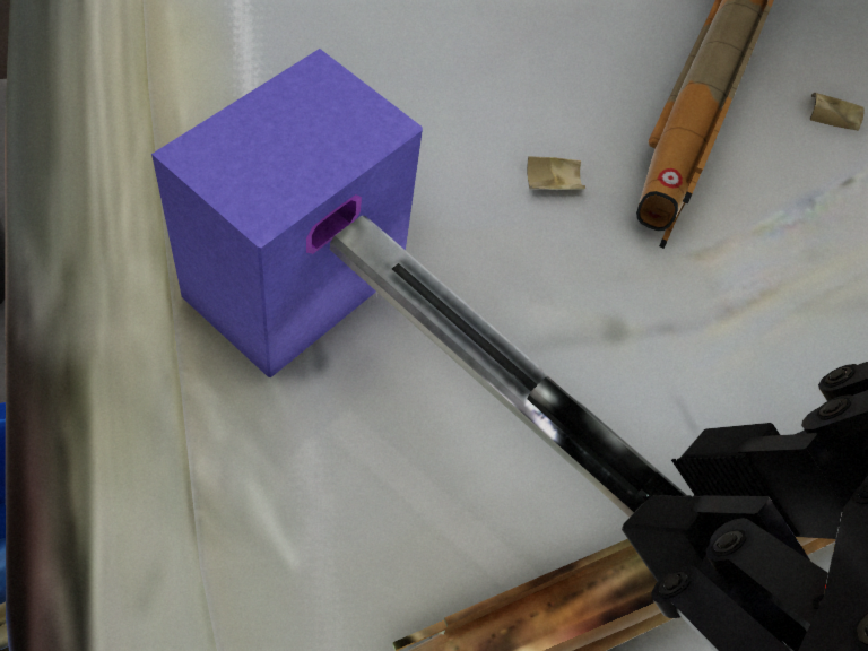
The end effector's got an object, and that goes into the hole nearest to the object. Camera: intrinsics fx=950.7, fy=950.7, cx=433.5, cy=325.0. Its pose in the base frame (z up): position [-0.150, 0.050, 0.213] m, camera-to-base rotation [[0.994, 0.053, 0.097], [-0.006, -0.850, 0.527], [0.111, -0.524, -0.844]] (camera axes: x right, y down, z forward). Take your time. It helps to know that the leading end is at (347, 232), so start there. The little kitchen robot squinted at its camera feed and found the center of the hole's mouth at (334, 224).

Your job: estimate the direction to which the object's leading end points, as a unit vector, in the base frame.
[-0.73, 0.68, 0.05]
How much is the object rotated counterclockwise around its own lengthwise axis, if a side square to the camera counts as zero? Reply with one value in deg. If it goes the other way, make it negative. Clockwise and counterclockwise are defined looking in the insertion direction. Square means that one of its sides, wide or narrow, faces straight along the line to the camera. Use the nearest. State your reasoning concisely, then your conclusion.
Across its leading end, its midline runs from (329, 245) to (364, 219)
Square to the camera, that would run from (331, 250) to (363, 214)
So it's rolled about 29° clockwise
Final answer: -29
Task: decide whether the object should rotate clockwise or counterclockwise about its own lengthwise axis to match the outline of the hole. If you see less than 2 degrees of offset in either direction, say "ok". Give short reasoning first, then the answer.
Across its leading end, its midline runs from (329, 245) to (364, 219)
Matched to the hole, that would run from (329, 246) to (364, 219)
So it's rolled about 0°
Final answer: ok
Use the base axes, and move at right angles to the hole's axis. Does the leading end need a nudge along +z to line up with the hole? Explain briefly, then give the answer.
Move down in the image ≈ 0.5 mm, along [-0.60, -0.64, -0.49]
Move farther from the camera ≈ 2.0 mm, along [0.33, 0.36, -0.87]
z: 0.5 × -0.49 + 2.0 × -0.87 = -2.0 mm
Final answer: No
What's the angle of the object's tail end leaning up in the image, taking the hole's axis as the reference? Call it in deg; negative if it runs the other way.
-1
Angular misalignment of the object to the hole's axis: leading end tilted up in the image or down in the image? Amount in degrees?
Up, 1 degree
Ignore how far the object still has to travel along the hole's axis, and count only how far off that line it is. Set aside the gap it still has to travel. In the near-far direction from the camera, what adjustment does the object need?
Move it farther from the camera.
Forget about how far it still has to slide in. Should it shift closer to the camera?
No
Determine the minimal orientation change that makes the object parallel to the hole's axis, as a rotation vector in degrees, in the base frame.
[-2, -2, 0]
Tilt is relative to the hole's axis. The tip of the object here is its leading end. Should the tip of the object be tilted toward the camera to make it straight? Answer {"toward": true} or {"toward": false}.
{"toward": false}
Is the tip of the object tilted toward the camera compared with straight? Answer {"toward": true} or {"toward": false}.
{"toward": true}
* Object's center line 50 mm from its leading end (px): (531, 394)
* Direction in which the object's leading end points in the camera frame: [-0.73, -0.64, 0.25]
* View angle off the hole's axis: 65 degrees
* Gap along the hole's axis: 4.4 mm
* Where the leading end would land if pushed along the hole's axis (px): (332, 219)
